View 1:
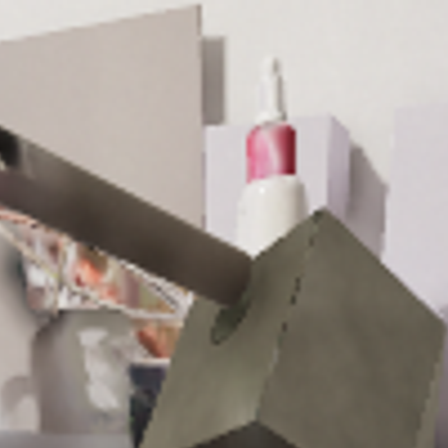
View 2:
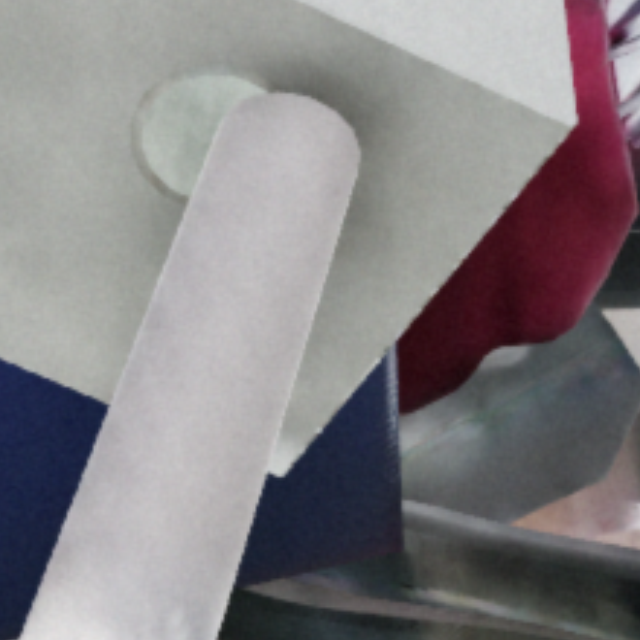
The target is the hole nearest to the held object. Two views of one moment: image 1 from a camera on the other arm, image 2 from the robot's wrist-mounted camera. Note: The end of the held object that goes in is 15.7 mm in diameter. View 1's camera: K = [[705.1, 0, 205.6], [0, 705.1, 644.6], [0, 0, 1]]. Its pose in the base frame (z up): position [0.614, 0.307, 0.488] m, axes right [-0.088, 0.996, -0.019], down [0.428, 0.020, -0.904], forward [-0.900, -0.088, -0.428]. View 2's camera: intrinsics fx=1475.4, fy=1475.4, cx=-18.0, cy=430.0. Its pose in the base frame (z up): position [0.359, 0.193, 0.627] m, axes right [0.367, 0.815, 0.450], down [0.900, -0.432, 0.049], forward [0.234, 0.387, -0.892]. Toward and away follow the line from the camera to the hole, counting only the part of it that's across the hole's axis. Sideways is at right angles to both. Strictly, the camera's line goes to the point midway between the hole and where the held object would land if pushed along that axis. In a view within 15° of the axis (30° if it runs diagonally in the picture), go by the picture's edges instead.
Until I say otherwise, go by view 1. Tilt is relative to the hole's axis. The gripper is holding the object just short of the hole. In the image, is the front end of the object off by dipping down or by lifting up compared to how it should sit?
up
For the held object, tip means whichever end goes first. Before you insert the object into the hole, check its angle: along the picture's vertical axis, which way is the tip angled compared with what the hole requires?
Up
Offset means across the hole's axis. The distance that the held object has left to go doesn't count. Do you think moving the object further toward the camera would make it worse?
Yes
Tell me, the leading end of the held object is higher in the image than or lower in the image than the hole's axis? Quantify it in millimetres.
Higher, 8 mm
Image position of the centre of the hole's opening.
(230, 314)
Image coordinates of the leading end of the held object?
(237, 281)
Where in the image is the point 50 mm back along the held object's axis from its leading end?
(75, 202)
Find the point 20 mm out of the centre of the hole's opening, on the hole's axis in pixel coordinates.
(177, 273)
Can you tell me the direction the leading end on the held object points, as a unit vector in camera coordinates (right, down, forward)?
[0.86, 0.16, 0.48]
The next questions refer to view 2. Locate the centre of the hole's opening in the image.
(216, 140)
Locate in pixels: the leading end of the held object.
(287, 149)
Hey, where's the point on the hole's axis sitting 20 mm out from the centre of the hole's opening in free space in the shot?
(196, 248)
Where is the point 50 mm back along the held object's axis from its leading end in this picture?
(161, 513)
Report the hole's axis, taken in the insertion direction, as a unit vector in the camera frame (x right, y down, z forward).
[0.21, -0.70, 0.68]
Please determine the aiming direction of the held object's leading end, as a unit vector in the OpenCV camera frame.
[0.34, -0.77, 0.54]
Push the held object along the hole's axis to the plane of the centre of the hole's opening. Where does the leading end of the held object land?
(290, 127)
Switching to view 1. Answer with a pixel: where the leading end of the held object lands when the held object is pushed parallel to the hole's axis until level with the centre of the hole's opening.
(248, 290)
